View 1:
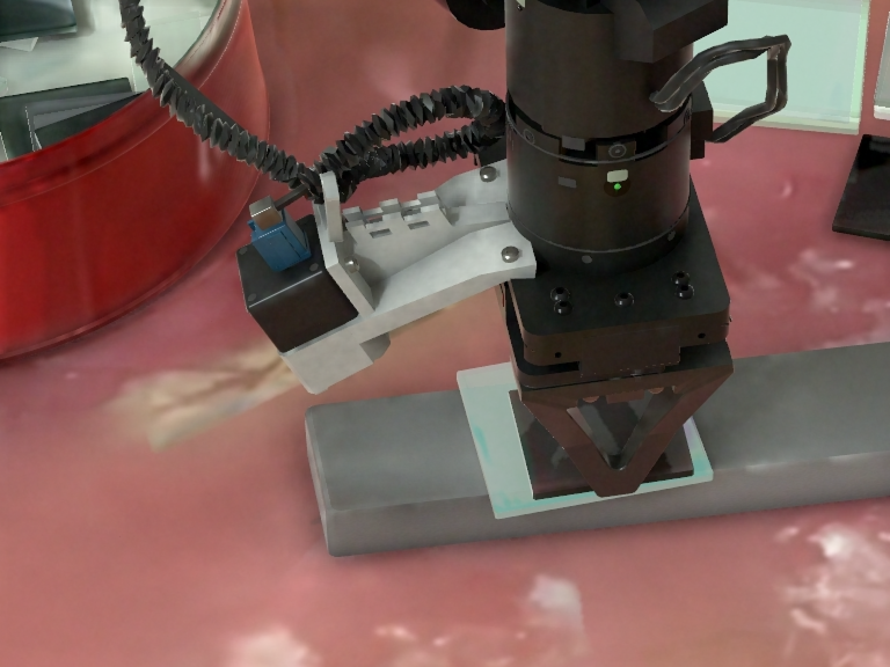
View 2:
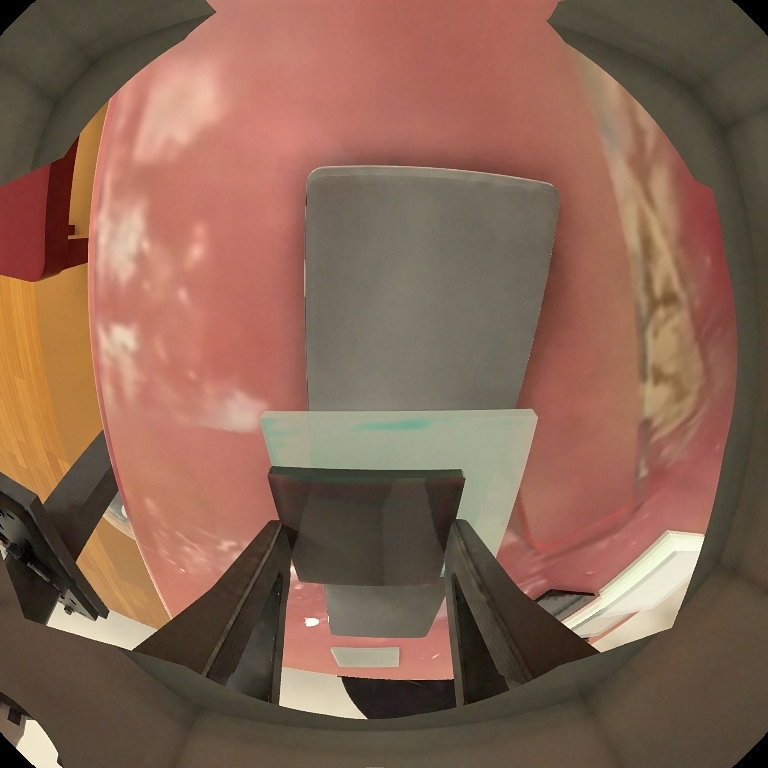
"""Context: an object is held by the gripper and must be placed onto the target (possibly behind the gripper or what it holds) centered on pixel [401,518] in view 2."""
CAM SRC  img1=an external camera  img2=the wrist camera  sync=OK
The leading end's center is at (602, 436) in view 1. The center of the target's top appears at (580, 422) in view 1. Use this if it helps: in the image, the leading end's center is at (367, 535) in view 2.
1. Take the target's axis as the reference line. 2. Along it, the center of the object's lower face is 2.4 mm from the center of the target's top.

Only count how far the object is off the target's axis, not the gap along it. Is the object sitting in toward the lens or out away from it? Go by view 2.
out
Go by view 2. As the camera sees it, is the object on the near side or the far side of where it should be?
the far side
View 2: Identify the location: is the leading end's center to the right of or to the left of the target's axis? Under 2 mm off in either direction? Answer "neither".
Left
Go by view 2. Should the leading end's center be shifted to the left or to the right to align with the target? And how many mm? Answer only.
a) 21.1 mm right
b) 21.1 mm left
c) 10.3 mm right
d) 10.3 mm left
c
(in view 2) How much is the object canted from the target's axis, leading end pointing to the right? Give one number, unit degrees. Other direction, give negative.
0
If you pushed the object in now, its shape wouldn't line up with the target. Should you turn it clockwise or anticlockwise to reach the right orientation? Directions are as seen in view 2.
Turn it anticlockwise.
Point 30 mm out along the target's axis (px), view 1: (580, 358)
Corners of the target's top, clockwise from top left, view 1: (451, 370), (662, 334), (715, 474), (495, 514)
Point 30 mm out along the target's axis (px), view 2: (407, 610)
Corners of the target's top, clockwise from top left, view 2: (258, 417), (542, 409), (490, 572), (308, 579)
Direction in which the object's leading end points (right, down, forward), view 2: [-0.03, -0.49, 0.87]
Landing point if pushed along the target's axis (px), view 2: (367, 529)
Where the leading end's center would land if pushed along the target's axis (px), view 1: (602, 441)
